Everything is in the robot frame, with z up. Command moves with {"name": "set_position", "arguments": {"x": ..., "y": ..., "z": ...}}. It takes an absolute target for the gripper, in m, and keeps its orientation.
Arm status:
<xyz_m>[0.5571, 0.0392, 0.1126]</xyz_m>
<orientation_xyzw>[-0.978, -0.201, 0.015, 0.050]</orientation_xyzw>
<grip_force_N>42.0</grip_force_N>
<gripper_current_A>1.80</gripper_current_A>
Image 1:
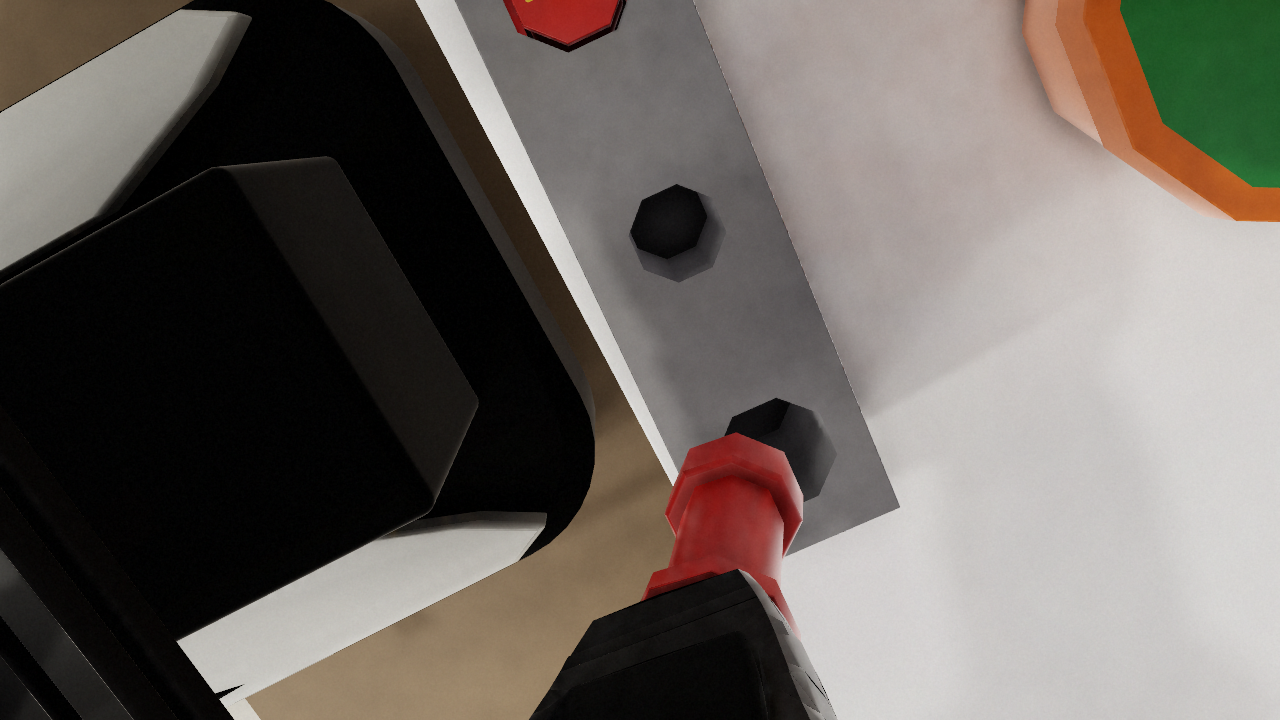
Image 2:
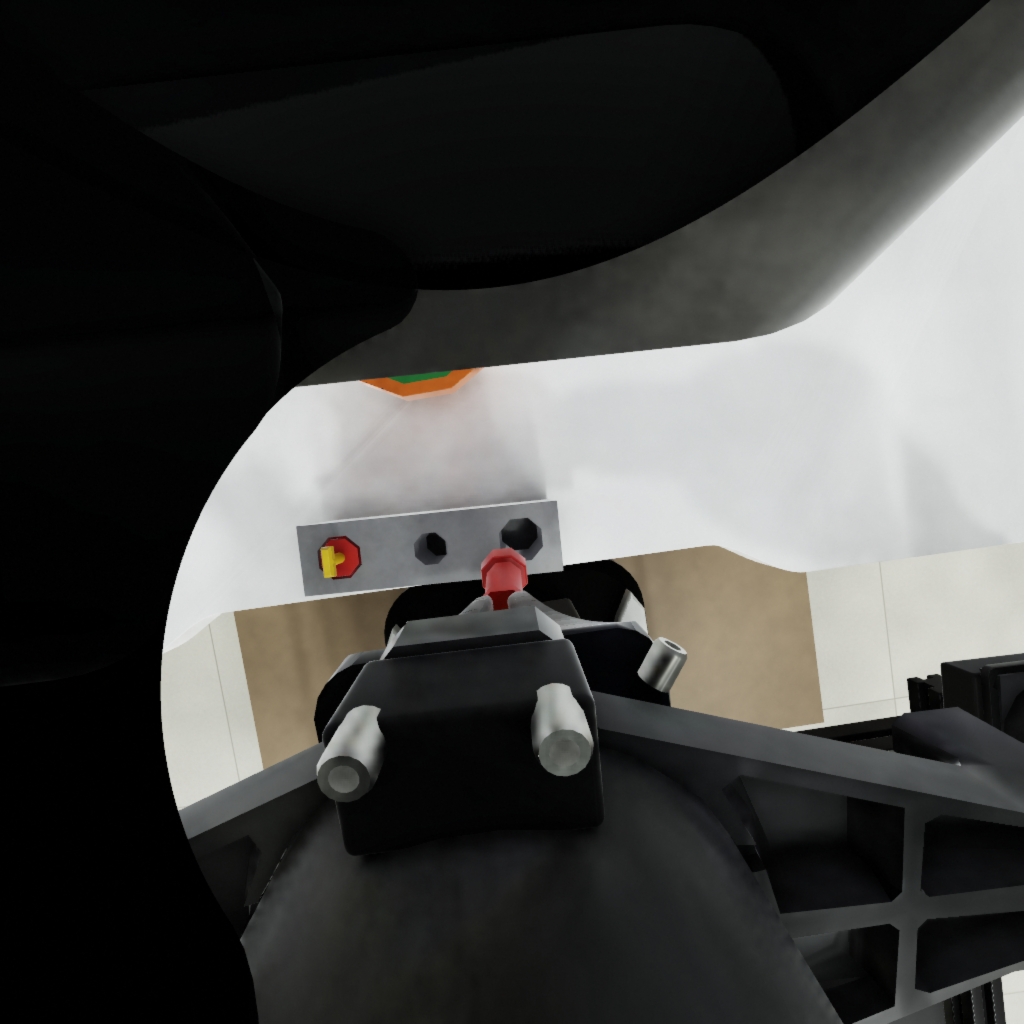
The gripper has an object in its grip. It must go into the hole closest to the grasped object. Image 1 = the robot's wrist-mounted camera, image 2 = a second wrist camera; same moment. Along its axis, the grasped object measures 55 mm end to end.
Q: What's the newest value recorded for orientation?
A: [-0.978, -0.201, 0.015, 0.050]
